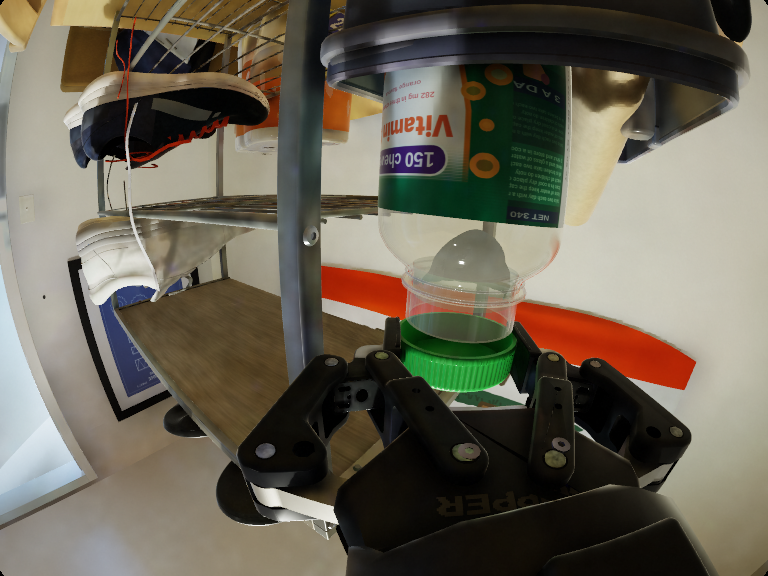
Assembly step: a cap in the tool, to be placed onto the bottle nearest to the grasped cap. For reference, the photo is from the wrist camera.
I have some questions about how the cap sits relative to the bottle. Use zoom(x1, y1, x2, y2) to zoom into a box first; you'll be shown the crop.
zoom(370, 230, 580, 440)
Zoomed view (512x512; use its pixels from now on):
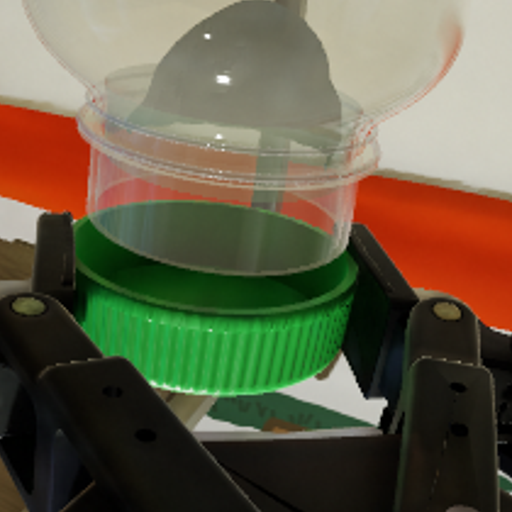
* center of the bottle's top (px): (217, 217)
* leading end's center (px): (211, 247)
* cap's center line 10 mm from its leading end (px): (205, 293)
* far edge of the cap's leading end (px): (217, 201)
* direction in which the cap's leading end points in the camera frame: [0.03, -0.97, -0.25]
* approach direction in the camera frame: [0.04, -0.95, -0.30]
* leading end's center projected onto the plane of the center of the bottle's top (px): (216, 209)
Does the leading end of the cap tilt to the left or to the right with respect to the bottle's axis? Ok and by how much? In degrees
1 deg left
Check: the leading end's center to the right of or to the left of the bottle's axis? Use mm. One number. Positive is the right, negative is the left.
-0.5
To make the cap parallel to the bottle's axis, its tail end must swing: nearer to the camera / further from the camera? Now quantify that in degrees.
3 deg further
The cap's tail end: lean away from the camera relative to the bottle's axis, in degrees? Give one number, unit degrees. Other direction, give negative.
-3
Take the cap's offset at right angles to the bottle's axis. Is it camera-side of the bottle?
No.
